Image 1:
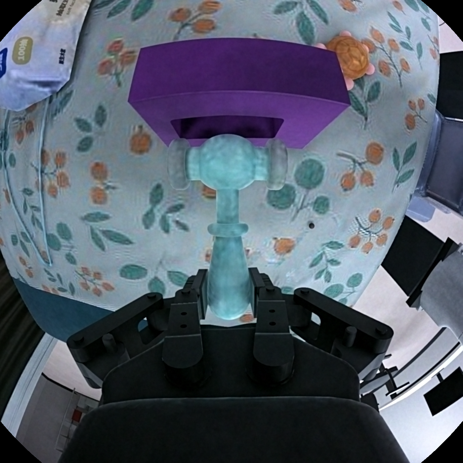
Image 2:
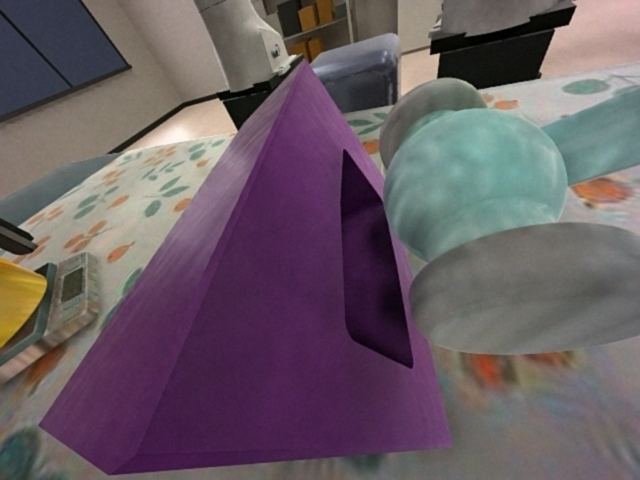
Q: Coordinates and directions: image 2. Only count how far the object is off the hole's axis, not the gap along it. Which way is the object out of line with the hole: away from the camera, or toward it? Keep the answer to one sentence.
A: It is out of line toward the camera.
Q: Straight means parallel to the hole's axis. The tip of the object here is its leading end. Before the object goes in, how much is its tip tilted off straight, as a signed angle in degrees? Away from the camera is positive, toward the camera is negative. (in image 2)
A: -3°
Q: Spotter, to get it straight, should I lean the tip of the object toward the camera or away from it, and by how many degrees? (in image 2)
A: Away from the camera, 3°
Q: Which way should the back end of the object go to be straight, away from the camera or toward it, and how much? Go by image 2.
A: Toward the camera, 3 degrees.
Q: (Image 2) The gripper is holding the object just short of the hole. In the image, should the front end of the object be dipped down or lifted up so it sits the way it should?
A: down
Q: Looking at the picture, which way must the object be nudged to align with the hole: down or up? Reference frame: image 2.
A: Down
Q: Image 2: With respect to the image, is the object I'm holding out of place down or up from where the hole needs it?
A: up
